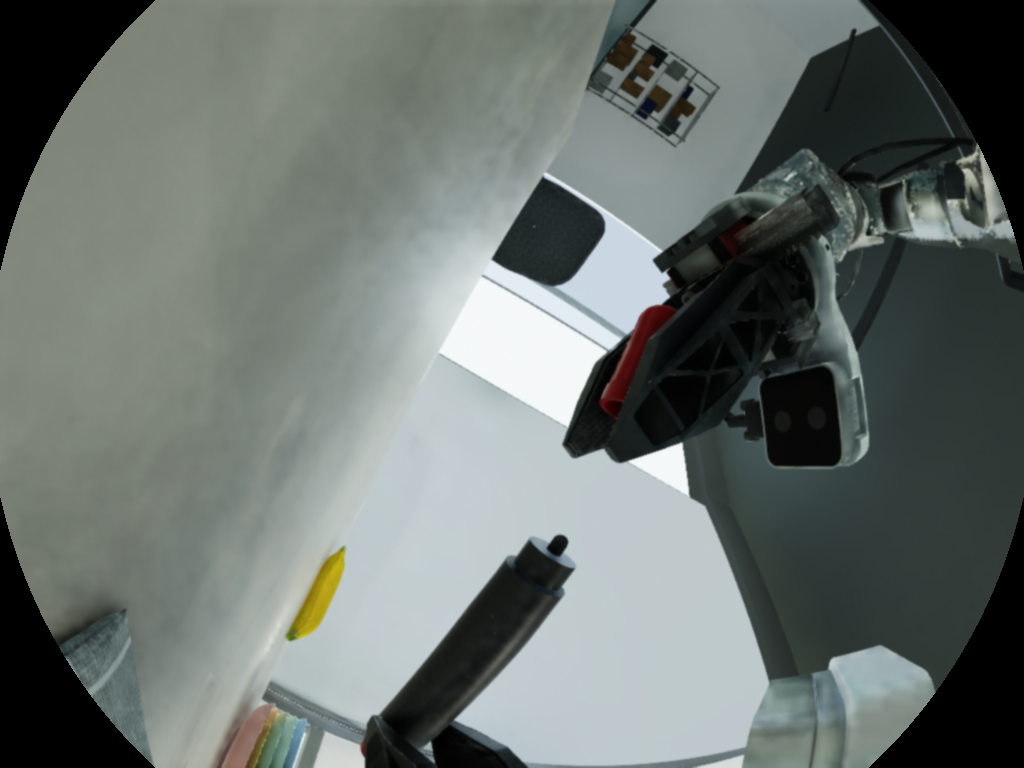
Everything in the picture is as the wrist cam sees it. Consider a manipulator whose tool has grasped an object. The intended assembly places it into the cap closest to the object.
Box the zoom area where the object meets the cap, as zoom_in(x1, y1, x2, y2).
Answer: zoom_in(330, 308, 790, 768)
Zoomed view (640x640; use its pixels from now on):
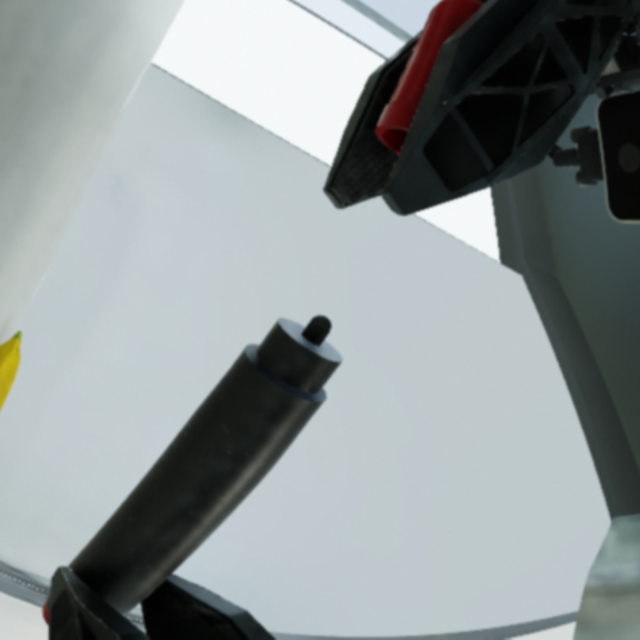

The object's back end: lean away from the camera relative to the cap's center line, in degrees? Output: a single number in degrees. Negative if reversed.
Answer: 6.5

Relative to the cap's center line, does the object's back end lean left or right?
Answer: left

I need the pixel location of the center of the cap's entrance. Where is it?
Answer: [417, 148]

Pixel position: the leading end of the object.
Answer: [326, 316]

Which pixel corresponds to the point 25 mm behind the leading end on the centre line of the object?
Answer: [250, 419]

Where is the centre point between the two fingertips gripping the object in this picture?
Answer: [96, 576]

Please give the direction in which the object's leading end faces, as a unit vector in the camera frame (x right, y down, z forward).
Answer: [0.54, -0.83, 0.10]

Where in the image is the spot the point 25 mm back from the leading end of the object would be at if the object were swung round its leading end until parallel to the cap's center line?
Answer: [261, 432]

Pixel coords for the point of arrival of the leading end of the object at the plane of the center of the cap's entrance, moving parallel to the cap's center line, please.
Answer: [408, 143]

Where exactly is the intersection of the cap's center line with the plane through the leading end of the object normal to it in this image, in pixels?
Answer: [336, 321]
